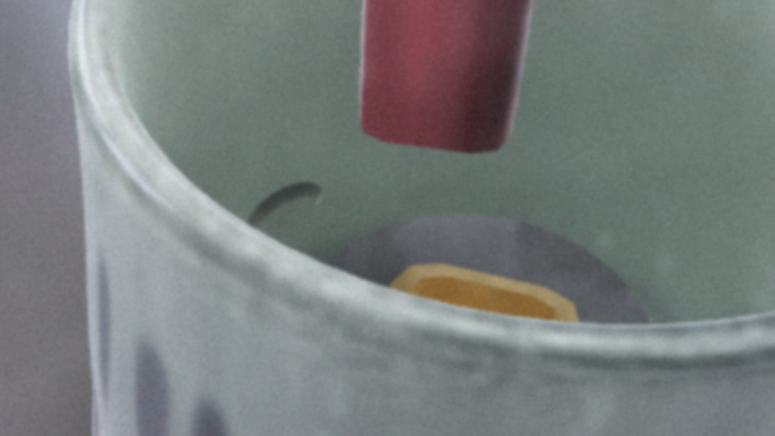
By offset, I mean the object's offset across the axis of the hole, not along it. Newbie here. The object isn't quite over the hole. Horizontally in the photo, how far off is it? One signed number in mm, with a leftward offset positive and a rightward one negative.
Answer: +8 mm

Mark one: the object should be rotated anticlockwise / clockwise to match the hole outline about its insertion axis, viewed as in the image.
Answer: clockwise

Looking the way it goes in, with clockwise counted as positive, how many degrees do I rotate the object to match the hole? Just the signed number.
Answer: +5

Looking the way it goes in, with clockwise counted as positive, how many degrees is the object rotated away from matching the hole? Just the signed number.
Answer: -5

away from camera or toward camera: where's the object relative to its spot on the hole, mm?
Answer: away from camera, 10 mm

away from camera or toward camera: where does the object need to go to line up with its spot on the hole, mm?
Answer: toward camera, 10 mm
